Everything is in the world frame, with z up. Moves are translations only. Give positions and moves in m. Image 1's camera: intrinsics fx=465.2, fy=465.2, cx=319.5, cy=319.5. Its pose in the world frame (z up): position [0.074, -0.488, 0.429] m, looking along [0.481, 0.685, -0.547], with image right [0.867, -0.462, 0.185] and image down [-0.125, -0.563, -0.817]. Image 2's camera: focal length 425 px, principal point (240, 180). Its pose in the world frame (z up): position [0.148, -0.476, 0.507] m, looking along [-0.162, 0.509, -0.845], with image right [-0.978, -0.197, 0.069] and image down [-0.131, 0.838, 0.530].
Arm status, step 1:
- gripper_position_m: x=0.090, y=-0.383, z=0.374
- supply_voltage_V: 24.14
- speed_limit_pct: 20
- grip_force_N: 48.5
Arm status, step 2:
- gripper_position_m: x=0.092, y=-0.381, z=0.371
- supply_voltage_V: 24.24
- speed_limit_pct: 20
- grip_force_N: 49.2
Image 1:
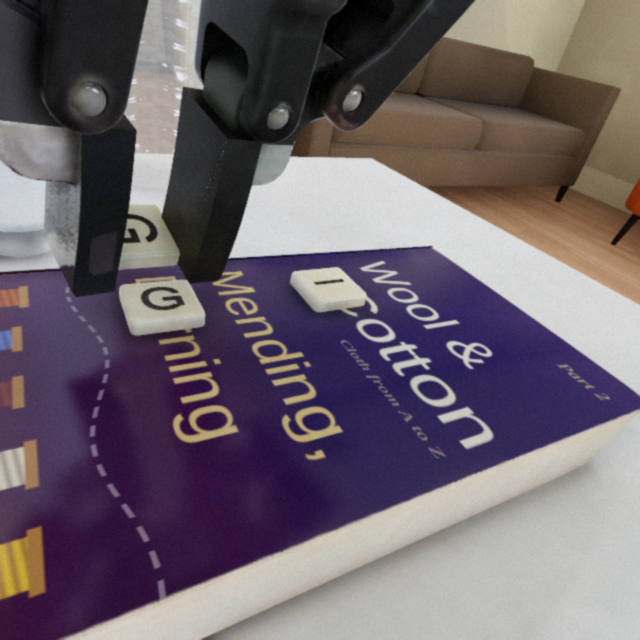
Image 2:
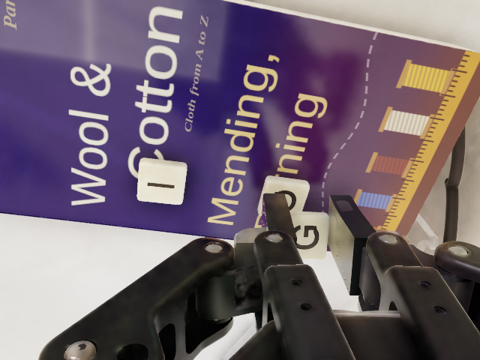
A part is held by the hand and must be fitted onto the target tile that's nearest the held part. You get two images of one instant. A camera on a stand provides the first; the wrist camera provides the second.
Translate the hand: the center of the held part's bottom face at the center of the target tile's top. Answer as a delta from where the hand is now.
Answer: x=0.007, y=-0.004, z=-0.015
